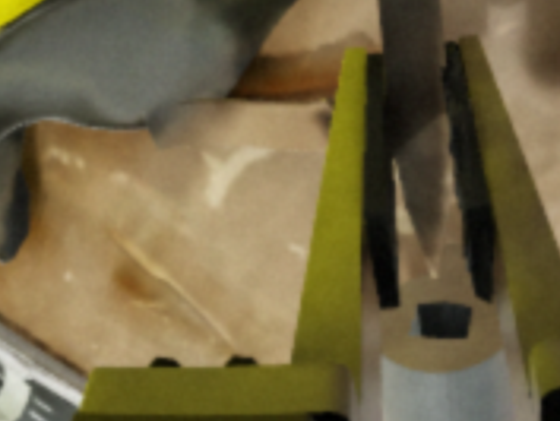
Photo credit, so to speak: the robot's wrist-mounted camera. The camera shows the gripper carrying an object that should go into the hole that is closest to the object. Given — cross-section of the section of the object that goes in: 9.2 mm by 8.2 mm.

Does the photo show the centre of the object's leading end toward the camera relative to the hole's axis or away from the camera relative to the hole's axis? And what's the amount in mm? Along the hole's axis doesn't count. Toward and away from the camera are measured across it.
Away, 1.8 mm

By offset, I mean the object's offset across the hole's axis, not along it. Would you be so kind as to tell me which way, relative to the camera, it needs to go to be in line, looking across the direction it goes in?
Toward the camera

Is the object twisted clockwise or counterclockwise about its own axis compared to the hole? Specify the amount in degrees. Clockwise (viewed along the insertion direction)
Can't tell exactly from this view: probably between 10.0 degrees clockwise and 19.0 degrees counterclockwise. I'd look again from closer, or from another side.

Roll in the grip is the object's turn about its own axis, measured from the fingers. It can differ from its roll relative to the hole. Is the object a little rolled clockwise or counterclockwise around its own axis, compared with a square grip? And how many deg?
Unclear from this view: somewhere between 6.0 degrees clockwise and 23.0 degrees counterclockwise. I'd look again from closer, or from another side.

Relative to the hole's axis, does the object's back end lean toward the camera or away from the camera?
Toward

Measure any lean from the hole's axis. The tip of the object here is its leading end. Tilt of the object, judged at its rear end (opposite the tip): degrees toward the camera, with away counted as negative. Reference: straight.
16.0°

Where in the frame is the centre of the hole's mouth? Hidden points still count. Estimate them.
[441, 319]

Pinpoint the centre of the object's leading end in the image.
[433, 263]

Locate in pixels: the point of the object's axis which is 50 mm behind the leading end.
[418, 111]

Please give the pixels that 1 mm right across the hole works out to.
4.2

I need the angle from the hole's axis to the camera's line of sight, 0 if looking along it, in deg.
46.2 degrees

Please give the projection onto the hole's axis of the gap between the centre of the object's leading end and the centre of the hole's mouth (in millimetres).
16.9 mm

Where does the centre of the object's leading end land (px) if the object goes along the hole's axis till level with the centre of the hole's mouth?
[438, 315]

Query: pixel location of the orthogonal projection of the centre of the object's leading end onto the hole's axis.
[436, 267]

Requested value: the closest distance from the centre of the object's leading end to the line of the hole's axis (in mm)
1.9 mm
